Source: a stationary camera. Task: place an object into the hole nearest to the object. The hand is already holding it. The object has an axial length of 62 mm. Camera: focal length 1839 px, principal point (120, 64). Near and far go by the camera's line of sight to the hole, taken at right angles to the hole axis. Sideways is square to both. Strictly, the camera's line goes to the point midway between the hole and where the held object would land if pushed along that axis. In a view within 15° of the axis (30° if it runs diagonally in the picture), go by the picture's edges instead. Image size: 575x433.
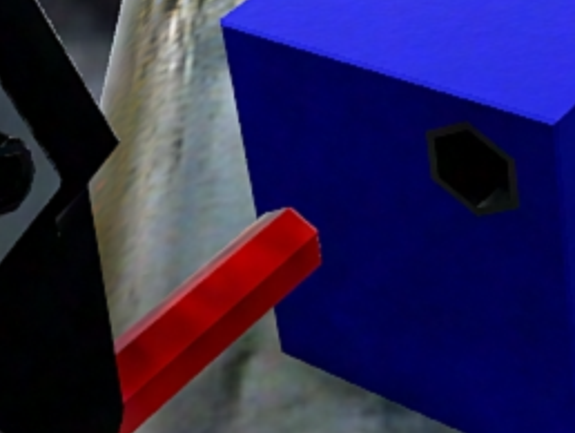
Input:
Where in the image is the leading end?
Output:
(297, 234)
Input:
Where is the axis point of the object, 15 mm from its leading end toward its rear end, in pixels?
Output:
(192, 325)
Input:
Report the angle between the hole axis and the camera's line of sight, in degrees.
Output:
50°
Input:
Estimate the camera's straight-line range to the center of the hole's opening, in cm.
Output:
17.4 cm
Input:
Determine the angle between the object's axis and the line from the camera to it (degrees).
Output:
54°
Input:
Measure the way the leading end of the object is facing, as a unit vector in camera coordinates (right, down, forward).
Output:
[0.66, -0.48, 0.58]
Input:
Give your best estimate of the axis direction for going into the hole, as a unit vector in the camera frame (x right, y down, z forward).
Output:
[0.67, -0.49, 0.56]
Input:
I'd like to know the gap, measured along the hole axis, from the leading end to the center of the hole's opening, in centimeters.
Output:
1.50 cm
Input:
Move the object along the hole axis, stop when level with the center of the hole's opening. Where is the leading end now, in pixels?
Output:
(392, 150)
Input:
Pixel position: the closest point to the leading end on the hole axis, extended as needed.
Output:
(376, 257)
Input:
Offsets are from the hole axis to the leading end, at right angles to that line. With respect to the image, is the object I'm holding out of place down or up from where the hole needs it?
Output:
up
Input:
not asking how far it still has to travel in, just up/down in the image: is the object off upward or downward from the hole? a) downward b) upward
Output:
b
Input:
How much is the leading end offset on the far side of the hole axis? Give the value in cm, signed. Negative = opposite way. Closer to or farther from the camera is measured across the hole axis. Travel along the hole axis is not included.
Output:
0.68
